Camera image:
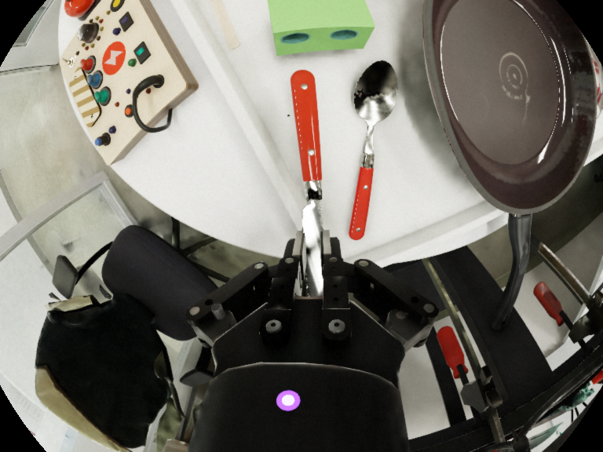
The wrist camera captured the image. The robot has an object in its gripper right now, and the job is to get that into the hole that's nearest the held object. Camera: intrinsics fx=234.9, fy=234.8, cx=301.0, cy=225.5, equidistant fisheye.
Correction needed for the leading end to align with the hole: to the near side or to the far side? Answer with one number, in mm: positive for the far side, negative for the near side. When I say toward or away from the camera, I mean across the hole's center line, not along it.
-12.3
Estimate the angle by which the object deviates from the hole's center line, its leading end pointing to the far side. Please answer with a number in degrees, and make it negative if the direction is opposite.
-1
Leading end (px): (301, 70)
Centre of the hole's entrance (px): (295, 38)
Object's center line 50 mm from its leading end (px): (307, 130)
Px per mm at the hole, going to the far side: 0.7
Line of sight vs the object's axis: 64°
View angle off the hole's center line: 55°
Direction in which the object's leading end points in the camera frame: [-0.09, -0.97, -0.21]
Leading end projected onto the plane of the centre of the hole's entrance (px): (296, 46)
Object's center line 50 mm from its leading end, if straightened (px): (313, 129)
